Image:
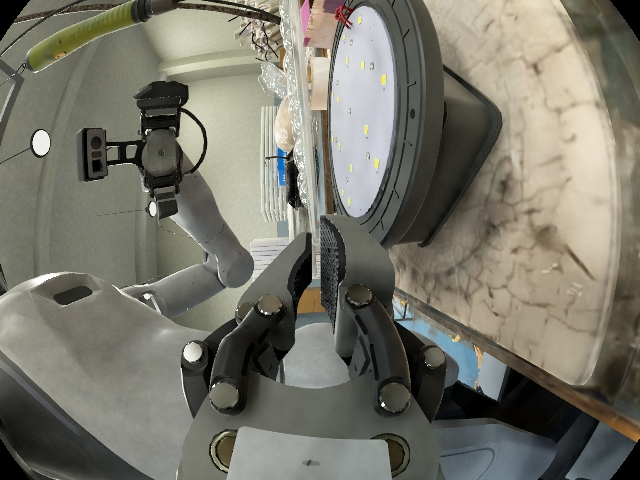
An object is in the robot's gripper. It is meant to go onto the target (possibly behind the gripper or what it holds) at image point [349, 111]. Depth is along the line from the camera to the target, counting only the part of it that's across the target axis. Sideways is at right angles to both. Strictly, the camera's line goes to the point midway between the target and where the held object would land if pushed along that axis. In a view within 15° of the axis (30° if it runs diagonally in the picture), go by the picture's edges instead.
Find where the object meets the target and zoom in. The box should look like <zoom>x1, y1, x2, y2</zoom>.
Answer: <zoom>190, 0, 540, 350</zoom>
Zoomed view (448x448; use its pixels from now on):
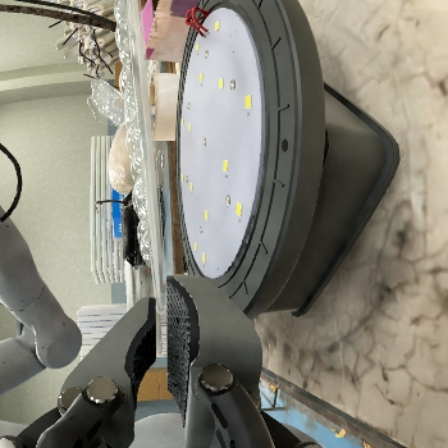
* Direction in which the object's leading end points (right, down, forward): [0.99, -0.12, 0.03]
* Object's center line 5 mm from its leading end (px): (134, 127)
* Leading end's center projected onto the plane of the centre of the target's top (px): (205, 128)
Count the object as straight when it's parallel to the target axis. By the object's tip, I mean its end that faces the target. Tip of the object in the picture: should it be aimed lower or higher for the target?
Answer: lower
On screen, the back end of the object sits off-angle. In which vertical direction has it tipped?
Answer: Down
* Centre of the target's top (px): (203, 142)
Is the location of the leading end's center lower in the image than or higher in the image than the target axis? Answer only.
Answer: Higher
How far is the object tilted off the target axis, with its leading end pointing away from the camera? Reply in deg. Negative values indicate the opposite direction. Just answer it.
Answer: -3
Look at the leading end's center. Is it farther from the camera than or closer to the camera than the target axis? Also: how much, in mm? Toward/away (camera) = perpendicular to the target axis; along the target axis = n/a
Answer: Hard to tell from this view: probably between 8.0 mm closer and 5.0 mm farther. A closer look or another angle would help.
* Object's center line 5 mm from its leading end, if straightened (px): (134, 126)
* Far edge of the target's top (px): (179, 139)
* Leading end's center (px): (143, 126)
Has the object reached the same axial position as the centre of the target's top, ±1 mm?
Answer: No
